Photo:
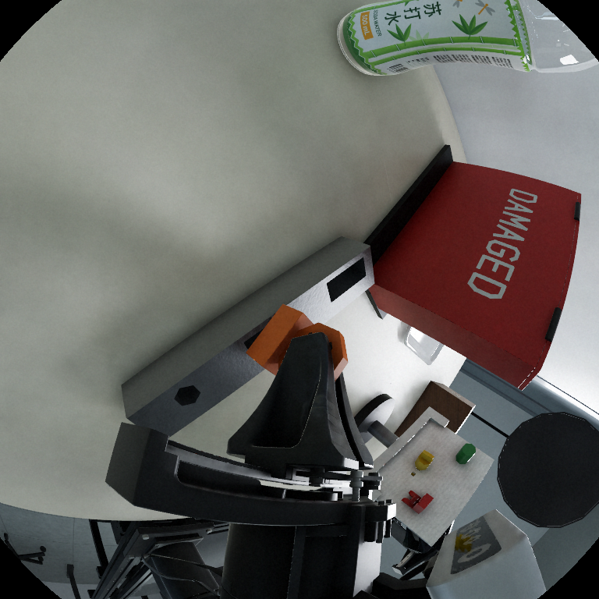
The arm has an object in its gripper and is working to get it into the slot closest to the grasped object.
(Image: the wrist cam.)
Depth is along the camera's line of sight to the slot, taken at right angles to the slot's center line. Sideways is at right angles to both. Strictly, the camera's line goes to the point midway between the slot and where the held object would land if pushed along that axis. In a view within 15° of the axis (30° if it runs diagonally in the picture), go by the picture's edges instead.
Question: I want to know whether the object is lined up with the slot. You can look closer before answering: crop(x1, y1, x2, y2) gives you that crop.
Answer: crop(190, 260, 380, 450)
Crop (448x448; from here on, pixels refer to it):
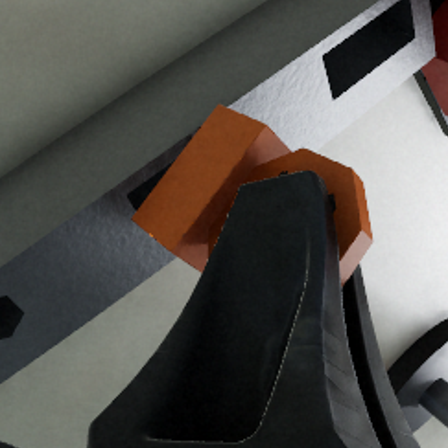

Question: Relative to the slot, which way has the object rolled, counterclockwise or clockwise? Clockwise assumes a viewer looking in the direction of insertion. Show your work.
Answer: Across its leading end, its midline runs from [151, 233] to [235, 121]
Matched to the slot, that would run from [139, 222] to [244, 134]
So it's rolled about 16° counterclockwise
So: counterclockwise

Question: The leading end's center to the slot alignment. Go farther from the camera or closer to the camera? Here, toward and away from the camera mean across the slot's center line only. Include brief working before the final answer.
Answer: Leading end at [193, 176], slot at [196, 175]
Gap along the axis ≈ 4.6 mm
Pushed straight in, it lands at [185, 169]
Its miss has a component of 12.0 px closer to the camera
Scale that way ≈ 2.48 px/mm
Offset = 12.0 / 2.48 = 4.8 mm
So: farther

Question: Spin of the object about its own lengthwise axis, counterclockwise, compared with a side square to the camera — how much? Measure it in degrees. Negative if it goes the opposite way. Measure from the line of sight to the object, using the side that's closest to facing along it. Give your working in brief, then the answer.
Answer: Across its leading end, its midline runs from [151, 233] to [235, 121]
Square to the camera, that would run from [156, 237] to [231, 116]
So it's rolled about 7° clockwise
So: -7

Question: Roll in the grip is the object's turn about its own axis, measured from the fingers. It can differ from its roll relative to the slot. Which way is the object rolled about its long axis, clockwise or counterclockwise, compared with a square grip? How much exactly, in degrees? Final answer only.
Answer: 1° counterclockwise

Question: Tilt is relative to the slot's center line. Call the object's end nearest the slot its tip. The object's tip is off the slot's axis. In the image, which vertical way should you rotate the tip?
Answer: Up
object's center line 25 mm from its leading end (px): [248, 210]
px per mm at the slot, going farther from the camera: 2.4
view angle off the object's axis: 40°
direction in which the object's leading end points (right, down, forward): [-0.62, -0.23, 0.75]
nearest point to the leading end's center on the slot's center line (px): [204, 183]
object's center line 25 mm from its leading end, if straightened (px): [244, 224]
